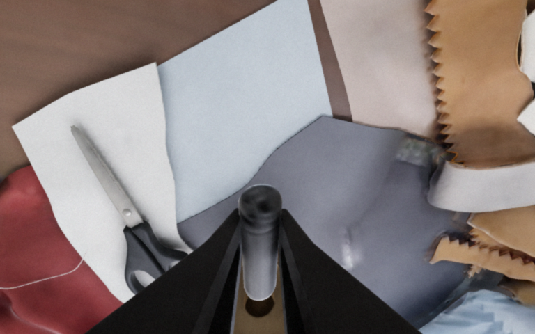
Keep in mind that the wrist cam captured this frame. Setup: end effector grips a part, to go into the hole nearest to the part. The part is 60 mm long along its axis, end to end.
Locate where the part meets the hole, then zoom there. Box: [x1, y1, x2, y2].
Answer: [170, 134, 370, 334]
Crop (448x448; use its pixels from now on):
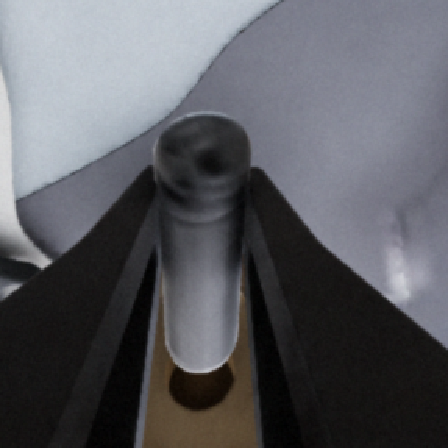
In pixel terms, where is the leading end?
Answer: [200, 346]
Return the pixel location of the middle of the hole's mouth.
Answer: [199, 371]
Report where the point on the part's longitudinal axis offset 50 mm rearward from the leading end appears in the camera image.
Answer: [199, 177]
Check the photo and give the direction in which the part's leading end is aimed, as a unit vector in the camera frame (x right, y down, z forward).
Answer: [-0.01, 0.86, 0.51]
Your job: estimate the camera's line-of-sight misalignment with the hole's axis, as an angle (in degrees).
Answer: 16 degrees
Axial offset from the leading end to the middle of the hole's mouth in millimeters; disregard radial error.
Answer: 32 mm
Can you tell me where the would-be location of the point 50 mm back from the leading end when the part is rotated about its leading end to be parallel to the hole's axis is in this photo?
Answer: [190, 244]
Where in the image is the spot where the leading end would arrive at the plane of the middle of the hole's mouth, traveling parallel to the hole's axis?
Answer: [204, 386]
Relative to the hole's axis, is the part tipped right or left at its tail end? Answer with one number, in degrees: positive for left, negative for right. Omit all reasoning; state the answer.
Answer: -3
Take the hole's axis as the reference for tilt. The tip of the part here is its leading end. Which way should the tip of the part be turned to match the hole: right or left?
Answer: Right
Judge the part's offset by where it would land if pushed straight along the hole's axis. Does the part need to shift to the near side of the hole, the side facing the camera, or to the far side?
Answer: far
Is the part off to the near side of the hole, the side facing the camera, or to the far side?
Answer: near
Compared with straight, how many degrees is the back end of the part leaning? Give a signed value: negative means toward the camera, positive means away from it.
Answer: +16°
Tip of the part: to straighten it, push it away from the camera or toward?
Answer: Away
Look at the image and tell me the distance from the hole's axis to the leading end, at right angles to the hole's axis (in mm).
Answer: 4 mm
